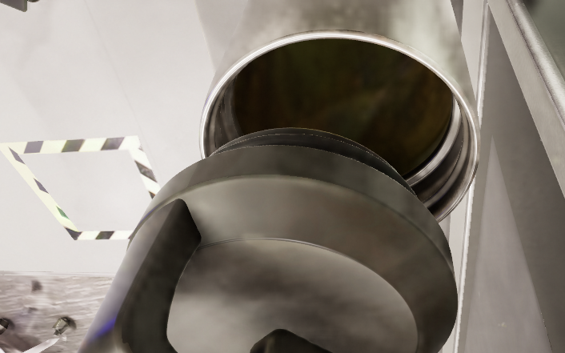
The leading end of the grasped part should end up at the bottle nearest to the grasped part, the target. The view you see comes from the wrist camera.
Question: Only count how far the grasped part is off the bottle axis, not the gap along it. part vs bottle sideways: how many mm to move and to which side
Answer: 6.6 mm, right

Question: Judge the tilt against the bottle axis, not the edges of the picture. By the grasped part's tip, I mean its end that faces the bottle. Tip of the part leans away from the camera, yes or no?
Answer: Yes

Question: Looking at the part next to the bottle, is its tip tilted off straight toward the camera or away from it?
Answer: Its tip is tilted off away from the camera.

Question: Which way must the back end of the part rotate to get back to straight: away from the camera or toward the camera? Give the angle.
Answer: Away from the camera, 5.6°

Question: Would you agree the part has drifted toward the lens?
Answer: No
